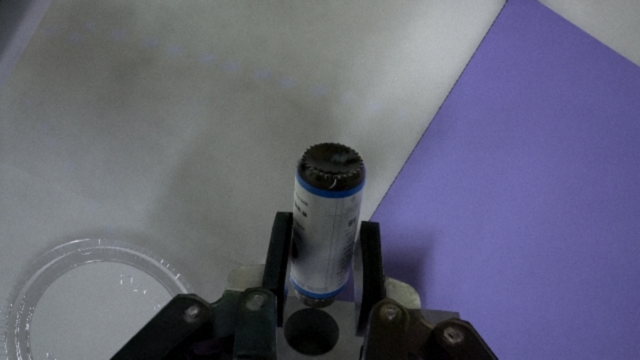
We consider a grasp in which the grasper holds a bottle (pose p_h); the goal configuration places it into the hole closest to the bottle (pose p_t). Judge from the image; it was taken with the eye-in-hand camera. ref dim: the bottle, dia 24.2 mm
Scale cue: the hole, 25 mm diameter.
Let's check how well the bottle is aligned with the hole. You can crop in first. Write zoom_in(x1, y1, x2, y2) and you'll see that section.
zoom_in(140, 60, 440, 360)
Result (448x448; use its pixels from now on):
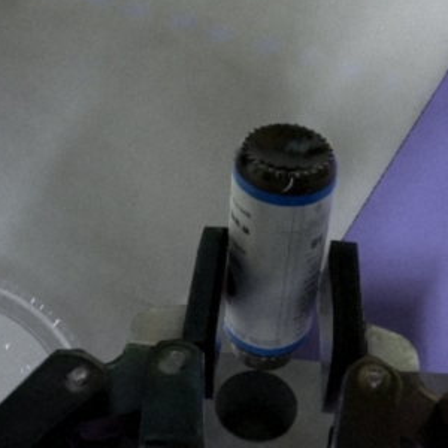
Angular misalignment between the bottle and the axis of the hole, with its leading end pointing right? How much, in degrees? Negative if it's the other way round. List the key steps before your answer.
Leading end at x=264, y=344
50 mm back along its center line: x=279, y=214
If it were straight, that would be at x=281, y=210
The difference has a component of 1.3 px left
At about 4.11 px/mm, that's 1.3 / 4.11 = 0.3 mm
Its rear end leans asin(0.3 / 50) = 0° that way
=> 0
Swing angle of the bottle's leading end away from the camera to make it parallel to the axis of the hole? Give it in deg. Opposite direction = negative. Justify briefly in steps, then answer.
Leading end at x=264, y=344
50 mm back along its center line: x=279, y=214
If it were straight, that would be at x=281, y=210
The difference has a component of 4.5 px closer to the camera
At about 2.61 px/mm, that's 4.5 / 2.61 = 1.7 mm
Its rear end leans asin(1.7 / 50) = 2° that way, so its leading end points farther from the camera
=> -2
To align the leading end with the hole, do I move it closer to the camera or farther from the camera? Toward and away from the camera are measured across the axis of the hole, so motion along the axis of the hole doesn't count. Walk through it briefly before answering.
Leading end at x=264, y=344, hole at x=256, y=404
Gap along the axis ≈ 23.4 mm
Pushed straight in, it lands at x=257, y=394
Its miss has a component of 10.1 px farther from the camera
Scale that way ≈ 2.79 px/mm
Offset = 10.1 / 2.79 = 3.6 mm
=> Closer
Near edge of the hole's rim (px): x=251, y=441
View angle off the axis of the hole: 36°
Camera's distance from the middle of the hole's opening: 22.4 cm
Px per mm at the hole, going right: 3.3
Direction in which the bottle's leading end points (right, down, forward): [-0.08, 0.78, 0.63]
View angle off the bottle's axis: 38°
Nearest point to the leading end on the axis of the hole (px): x=263, y=354
